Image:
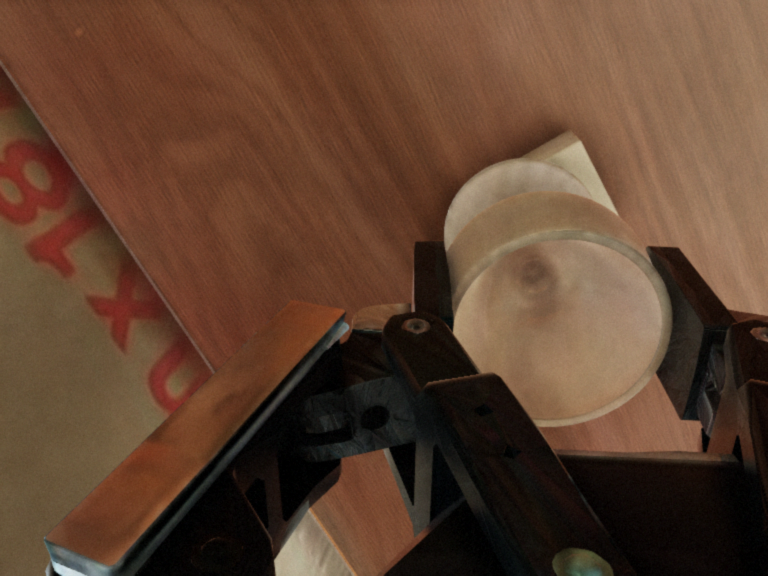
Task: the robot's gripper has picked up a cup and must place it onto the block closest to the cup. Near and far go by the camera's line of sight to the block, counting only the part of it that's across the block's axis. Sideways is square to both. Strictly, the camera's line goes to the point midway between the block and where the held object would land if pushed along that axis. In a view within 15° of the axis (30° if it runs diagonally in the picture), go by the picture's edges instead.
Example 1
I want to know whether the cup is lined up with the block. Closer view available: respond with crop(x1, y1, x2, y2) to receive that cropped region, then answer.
crop(350, 30, 710, 390)
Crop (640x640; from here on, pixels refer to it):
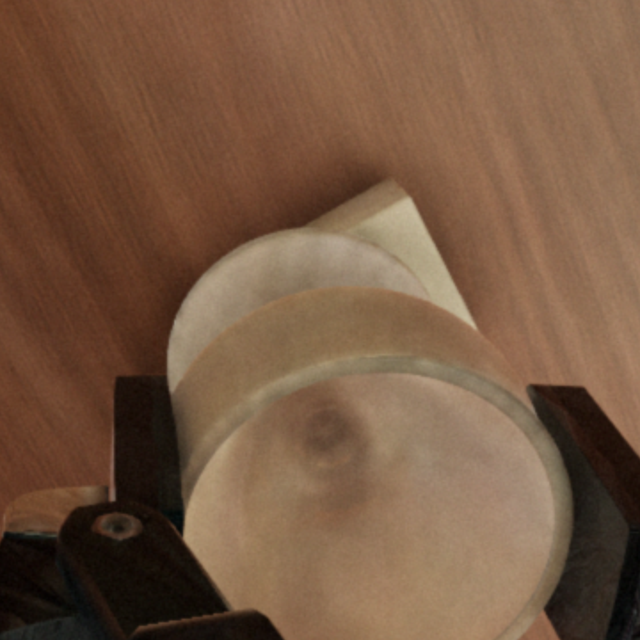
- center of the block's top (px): (365, 322)
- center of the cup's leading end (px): (301, 355)
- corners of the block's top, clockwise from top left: (237, 291), (410, 193), (491, 353), (323, 441)
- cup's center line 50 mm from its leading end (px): (356, 512)
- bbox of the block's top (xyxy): [237, 193, 491, 441]
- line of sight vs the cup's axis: 23°
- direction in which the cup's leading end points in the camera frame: [0.04, -0.45, 0.89]
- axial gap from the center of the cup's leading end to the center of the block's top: 4 mm
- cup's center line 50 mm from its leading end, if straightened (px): (361, 494)

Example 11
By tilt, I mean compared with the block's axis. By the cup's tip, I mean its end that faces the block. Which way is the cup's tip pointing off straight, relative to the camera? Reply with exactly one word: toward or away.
toward

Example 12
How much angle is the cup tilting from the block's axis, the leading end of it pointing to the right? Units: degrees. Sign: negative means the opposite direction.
2

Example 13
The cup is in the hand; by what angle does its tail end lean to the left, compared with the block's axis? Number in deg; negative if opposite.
2
